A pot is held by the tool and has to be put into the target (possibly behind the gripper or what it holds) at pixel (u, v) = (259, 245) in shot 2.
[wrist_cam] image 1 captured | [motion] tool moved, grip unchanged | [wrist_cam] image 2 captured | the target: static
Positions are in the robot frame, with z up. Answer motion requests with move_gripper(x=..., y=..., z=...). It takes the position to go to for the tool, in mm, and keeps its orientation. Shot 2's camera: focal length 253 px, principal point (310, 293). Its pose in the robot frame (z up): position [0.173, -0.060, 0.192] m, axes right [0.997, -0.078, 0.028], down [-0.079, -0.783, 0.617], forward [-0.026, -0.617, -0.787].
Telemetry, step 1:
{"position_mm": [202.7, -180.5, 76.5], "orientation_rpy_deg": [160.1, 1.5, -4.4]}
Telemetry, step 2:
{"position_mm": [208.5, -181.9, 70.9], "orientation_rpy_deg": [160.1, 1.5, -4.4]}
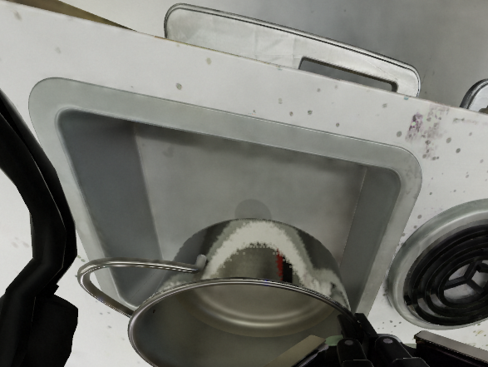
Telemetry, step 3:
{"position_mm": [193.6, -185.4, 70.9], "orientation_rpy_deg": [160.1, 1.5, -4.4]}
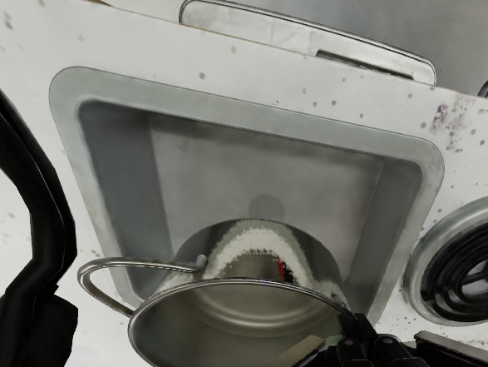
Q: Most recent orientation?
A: [160.1, 1.5, -4.4]
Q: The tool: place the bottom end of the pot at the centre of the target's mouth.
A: move_gripper(x=190.7, y=-172.5, z=39.7)
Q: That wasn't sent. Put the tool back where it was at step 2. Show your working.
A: Now at [193.6, -185.4, 70.9]
Move by [14.9, 3.5, 0.0]
x: 193.6 + 14.9 = 208.5
y: -185.4 + 3.5 = -181.9
z: 70.9 + 0.0 = 70.9
=> move_gripper(x=208.5, y=-181.9, z=70.9)
